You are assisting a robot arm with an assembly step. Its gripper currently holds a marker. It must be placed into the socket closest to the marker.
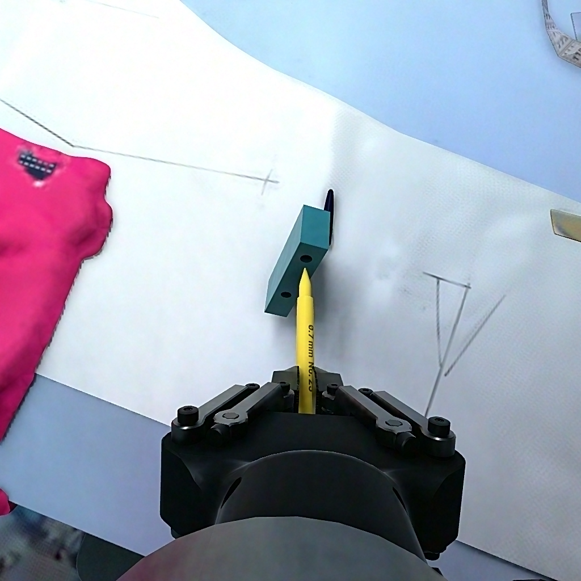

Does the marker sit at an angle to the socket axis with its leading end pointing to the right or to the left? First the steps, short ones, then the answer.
Leading end at (305, 267)
50 mm back along its center line: (305, 341)
If it were straight, that would be at (299, 335)
The difference has a component of 6.2 px to the right
At about 1.69 px/mm, that's 6.2 / 1.69 = 3.7 mm
Its tail end leans asin(3.7 / 50) = 4° that way, so its leading end points to the left
Answer: left

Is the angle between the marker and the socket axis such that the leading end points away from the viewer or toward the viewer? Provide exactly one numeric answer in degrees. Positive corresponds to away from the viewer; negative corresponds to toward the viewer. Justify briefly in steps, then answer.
Leading end at (305, 267)
50 mm back along its center line: (305, 341)
If it were straight, that would be at (299, 335)
The difference has a component of 6.7 px away from the viewer
At about 0.77 px/mm, that's 6.7 / 0.77 = 8.7 mm
Its tail end leans asin(8.7 / 50) = 10° that way, so its leading end points toward the viewer
Answer: -10

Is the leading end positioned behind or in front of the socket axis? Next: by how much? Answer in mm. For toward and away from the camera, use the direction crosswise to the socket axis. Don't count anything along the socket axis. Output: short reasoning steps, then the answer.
Leading end at (305, 267), socket at (306, 258)
Gap along the axis ≈ 2.4 mm
Pushed straight in, it lands at (305, 264)
Its miss has a component of 5.9 px away from the viewer
Scale that way ≈ 0.95 px/mm
Offset = 5.9 / 0.95 = 6.2 mm
Answer: 6.2 mm behind
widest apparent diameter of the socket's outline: 12 px
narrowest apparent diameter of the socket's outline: 7 px
